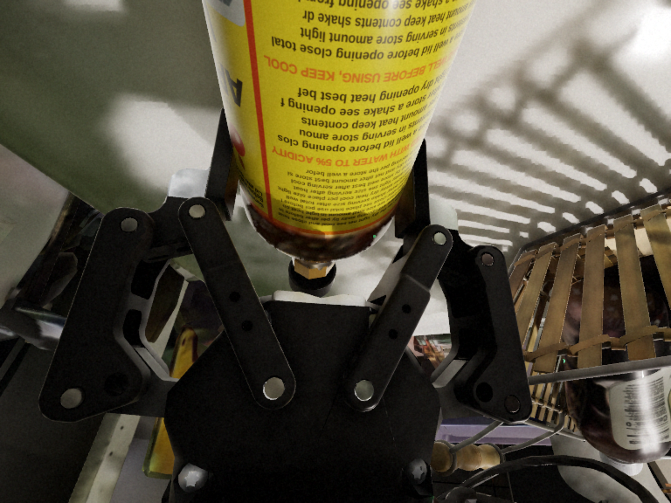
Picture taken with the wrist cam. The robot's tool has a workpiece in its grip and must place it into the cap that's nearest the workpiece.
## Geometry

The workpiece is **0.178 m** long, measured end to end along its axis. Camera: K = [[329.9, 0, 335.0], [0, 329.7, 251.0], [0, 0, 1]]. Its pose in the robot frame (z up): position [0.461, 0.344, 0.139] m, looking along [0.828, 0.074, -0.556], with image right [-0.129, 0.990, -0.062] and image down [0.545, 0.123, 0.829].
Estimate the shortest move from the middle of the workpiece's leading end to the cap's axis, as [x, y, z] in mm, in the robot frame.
[0.0, 0.2, -1.6]
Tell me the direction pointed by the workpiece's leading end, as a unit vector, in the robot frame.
[1.00, 0.03, -0.01]
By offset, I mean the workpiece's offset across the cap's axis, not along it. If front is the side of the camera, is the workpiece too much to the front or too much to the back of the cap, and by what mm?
Too much to the front, 2 mm.
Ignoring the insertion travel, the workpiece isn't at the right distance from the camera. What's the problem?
It's too close to the camera.
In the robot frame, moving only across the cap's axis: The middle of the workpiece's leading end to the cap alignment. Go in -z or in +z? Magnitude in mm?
-z, 2 mm
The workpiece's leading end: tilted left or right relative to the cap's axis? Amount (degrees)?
Right, 1°
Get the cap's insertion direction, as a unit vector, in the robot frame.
[1.00, 0.02, -0.01]
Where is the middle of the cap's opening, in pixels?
(312, 268)
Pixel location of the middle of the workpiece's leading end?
(312, 260)
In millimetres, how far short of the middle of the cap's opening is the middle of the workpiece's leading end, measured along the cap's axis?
12 mm
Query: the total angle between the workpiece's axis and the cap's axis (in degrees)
1°
